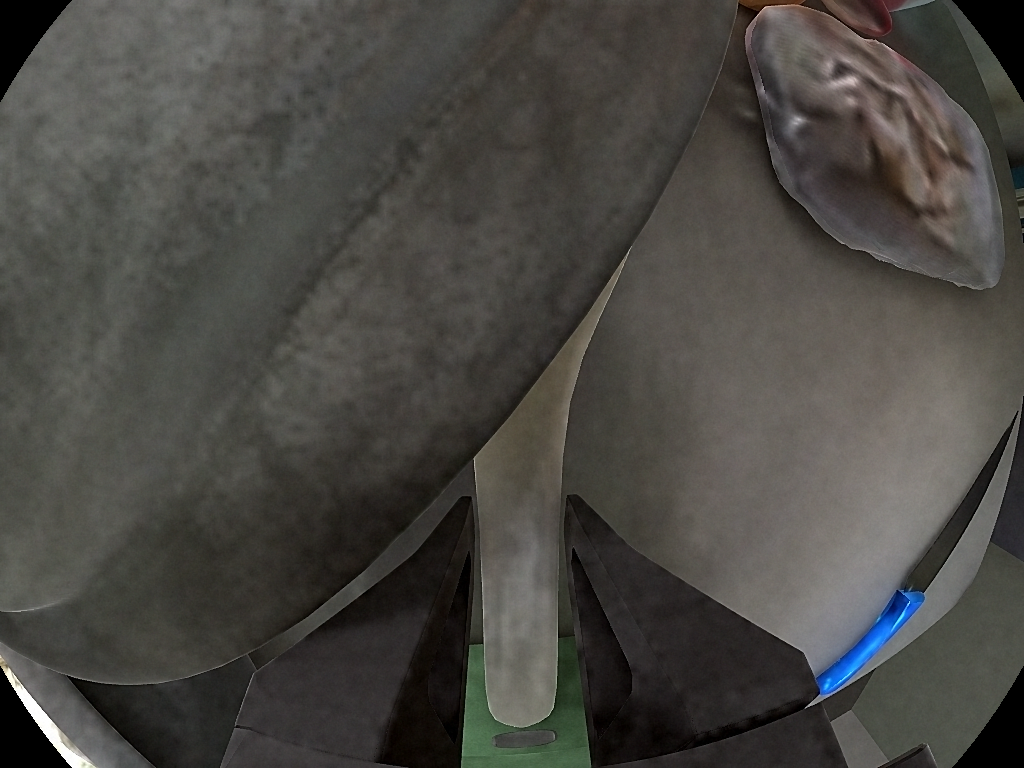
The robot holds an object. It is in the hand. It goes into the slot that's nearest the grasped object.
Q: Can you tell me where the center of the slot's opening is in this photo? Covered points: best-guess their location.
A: (524, 738)
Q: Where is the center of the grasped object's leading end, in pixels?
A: (521, 719)
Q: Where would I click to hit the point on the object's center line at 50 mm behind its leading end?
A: (521, 647)
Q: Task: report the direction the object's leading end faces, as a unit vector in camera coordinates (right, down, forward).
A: [0.02, 0.98, 0.19]
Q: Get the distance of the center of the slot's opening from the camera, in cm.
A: 20.0 cm
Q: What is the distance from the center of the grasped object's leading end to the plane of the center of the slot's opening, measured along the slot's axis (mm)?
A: 18.3 mm
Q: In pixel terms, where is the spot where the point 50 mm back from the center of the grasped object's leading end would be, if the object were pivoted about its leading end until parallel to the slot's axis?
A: (512, 646)
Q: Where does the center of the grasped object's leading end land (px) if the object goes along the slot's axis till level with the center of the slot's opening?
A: (524, 739)
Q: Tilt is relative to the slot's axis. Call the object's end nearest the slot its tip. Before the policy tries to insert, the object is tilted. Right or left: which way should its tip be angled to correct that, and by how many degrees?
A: Right, 3 degrees
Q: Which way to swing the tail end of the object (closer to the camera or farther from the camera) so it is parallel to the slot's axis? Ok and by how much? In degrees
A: Farther, 1 degree
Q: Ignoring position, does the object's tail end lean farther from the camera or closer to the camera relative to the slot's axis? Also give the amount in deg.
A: Closer, 1 degree
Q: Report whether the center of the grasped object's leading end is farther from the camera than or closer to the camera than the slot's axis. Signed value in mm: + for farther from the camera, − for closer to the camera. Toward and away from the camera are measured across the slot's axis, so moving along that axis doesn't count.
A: -0.2
